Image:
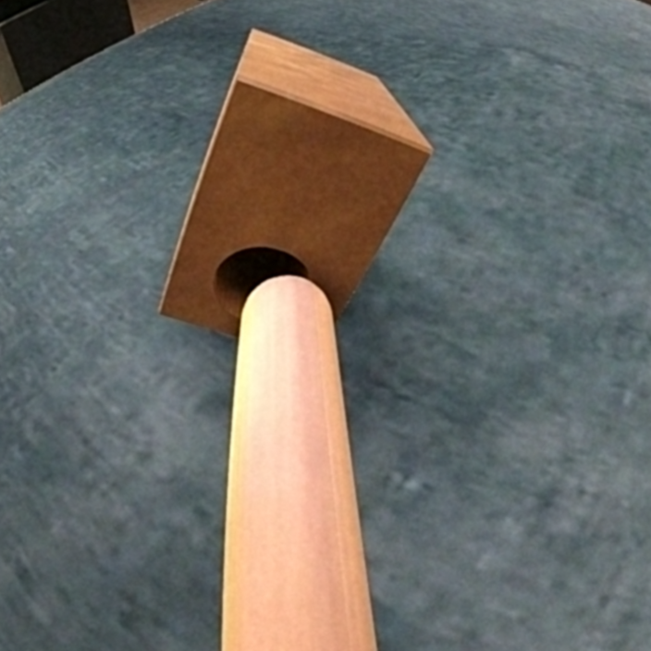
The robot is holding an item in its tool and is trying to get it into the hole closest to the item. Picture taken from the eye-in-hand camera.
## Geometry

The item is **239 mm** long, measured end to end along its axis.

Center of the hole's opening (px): (262, 287)
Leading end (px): (286, 300)
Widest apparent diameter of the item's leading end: 73 px
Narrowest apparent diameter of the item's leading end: 57 px
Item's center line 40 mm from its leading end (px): (298, 507)
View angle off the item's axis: 39 degrees
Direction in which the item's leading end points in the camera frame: [-0.04, -0.46, 0.89]
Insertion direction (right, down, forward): [-0.03, -0.48, 0.87]
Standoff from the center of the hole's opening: 2 mm
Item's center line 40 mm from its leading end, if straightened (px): (293, 510)
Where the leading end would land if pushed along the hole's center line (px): (286, 295)
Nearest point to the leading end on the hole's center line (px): (262, 292)
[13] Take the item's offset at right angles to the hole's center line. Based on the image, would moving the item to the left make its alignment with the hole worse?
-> No
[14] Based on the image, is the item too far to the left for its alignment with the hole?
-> No
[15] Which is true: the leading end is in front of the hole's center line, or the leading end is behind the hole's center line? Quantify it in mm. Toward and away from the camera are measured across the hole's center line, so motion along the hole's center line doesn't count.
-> Behind, 2 mm
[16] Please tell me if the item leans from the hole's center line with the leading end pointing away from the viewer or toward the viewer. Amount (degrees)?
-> Away, 1 degree
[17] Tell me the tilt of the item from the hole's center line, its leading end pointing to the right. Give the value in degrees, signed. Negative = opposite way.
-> -1
